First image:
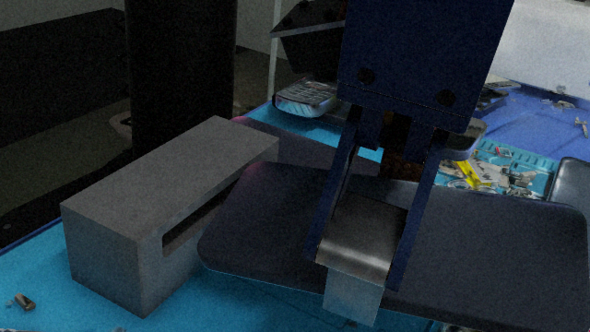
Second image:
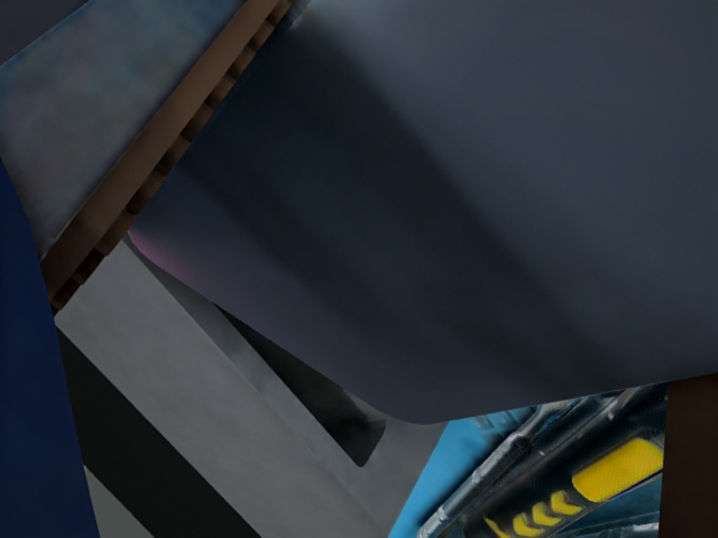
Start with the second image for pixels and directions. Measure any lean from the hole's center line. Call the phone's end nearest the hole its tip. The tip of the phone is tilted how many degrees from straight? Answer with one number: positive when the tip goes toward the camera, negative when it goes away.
-11°
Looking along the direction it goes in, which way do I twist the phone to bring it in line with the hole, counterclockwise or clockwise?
Twist it 12° clockwise.
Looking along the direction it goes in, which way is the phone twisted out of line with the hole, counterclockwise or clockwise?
It's twisted 12° counterclockwise out of line.
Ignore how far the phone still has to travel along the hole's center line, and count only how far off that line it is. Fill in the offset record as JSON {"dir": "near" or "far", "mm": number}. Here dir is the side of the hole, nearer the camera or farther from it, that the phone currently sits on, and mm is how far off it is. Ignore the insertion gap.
{"dir": "near", "mm": 3}
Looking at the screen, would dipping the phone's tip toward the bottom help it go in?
No
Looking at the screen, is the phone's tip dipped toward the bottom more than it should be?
Yes
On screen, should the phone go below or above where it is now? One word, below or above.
above
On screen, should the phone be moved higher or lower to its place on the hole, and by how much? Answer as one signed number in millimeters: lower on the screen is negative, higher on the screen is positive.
+1 mm
